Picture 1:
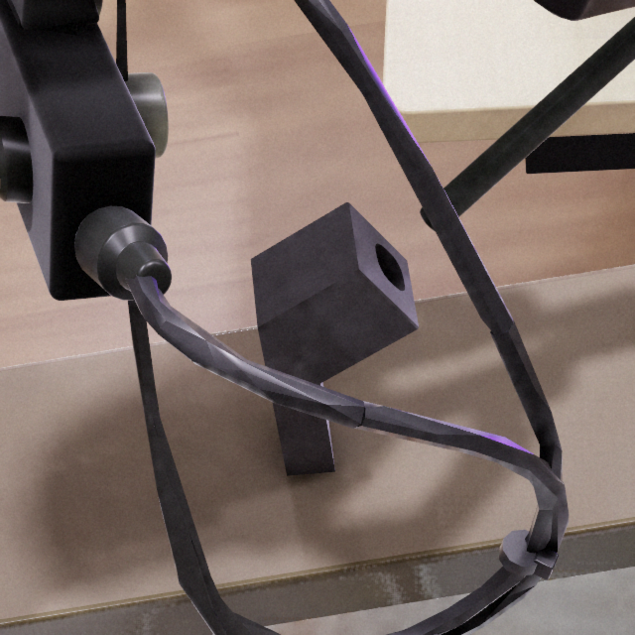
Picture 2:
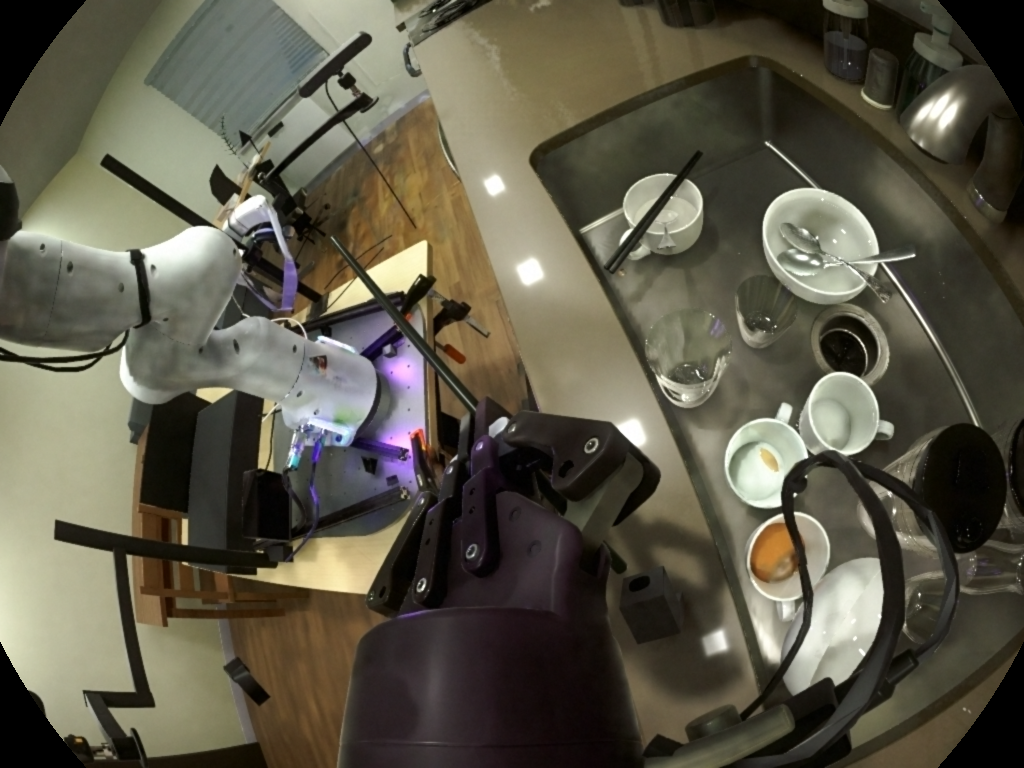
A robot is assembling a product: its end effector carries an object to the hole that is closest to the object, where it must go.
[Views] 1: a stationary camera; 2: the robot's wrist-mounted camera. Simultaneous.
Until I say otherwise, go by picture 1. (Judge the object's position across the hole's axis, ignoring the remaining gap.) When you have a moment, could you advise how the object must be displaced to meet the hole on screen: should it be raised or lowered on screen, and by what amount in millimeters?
Lowered, 5.0 mm
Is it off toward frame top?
Yes
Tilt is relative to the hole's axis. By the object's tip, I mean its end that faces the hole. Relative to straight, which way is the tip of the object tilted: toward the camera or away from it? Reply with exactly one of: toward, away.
toward
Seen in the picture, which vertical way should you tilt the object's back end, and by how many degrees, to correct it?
Down, 12°
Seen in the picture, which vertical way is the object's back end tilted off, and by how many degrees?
Up, 12°
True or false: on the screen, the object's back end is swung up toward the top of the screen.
True
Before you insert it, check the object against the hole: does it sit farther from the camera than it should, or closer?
Farther
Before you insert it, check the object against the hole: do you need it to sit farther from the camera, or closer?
Closer
